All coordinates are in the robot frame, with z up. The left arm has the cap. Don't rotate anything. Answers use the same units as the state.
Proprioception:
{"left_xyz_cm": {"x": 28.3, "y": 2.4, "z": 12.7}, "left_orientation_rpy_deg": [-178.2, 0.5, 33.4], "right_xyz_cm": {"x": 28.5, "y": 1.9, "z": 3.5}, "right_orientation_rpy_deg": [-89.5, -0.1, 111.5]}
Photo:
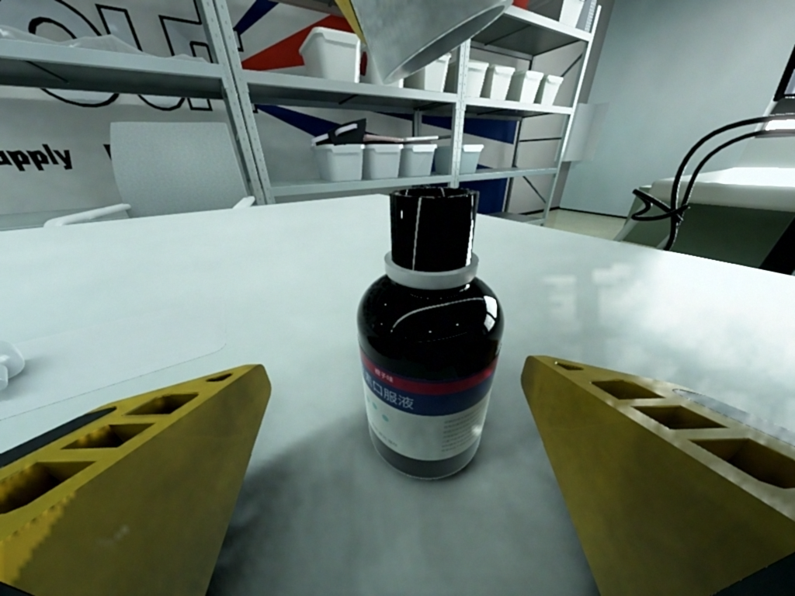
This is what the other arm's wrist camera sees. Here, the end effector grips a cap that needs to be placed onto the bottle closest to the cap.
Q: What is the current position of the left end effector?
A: {"x": 28.3, "y": 2.4, "z": 12.7}
